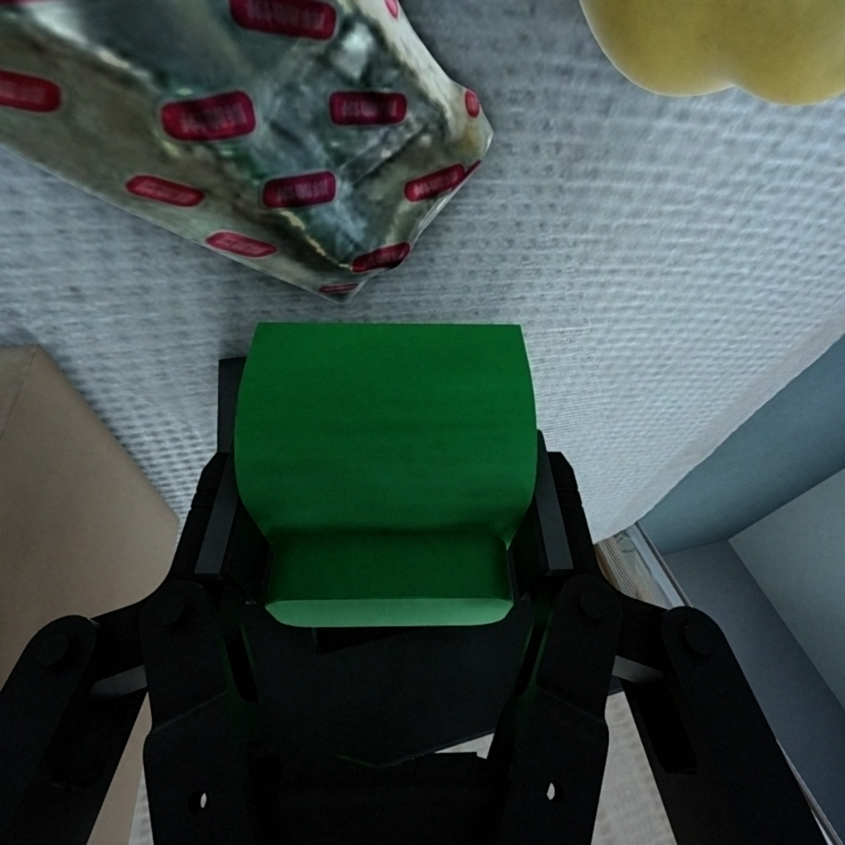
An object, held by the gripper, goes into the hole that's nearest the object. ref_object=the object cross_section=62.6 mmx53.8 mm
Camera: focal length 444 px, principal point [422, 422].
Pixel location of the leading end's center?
[394, 534]
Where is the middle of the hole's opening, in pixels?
[393, 550]
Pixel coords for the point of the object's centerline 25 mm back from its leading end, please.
[392, 498]
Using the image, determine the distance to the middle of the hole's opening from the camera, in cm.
16.6 cm
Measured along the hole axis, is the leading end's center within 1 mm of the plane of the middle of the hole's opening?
No
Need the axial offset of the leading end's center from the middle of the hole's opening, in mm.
21
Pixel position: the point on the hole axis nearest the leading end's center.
[394, 525]
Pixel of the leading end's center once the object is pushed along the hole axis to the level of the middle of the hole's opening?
[393, 559]
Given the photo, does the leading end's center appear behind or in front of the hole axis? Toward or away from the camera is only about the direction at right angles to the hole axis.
In front
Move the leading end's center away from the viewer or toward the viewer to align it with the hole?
Away
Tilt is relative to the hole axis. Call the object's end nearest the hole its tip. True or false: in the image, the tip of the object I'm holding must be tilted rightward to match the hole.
False
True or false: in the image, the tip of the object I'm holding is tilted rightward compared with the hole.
True
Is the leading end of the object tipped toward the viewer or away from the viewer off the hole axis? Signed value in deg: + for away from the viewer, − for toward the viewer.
1
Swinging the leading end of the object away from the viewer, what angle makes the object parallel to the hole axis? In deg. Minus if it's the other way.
-1
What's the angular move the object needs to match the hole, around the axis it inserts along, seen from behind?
13 degrees counterclockwise
